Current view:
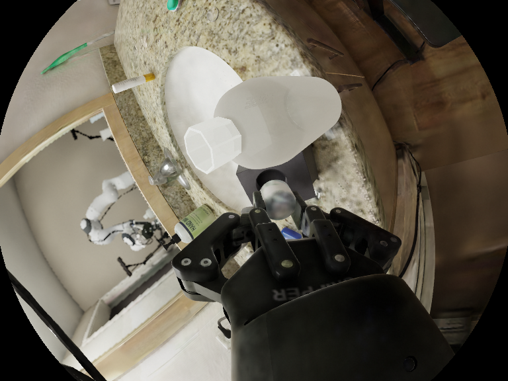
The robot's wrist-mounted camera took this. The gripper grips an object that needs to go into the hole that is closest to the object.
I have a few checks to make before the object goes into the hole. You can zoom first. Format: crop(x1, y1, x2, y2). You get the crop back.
crop(220, 130, 320, 230)
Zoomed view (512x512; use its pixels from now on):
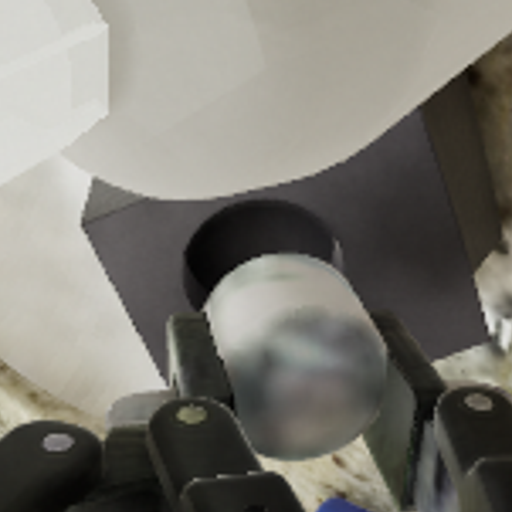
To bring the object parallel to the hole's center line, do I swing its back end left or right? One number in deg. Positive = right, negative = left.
-7
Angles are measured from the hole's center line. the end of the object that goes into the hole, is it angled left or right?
left
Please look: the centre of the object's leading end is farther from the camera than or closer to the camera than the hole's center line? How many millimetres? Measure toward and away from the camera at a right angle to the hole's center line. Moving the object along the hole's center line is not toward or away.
1.2 mm farther
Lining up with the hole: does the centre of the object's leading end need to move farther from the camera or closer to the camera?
Closer
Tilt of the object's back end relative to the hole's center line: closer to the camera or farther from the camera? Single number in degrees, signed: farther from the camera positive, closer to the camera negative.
-4
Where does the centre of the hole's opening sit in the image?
(262, 272)
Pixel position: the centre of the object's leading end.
(280, 329)
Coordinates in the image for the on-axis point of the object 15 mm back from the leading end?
(296, 369)
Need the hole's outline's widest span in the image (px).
161
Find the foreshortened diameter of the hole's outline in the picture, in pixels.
141
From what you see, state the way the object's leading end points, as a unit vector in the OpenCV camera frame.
[-0.08, -0.43, 0.90]
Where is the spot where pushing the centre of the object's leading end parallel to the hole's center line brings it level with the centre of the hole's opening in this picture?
(273, 276)
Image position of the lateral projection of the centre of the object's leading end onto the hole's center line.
(268, 325)
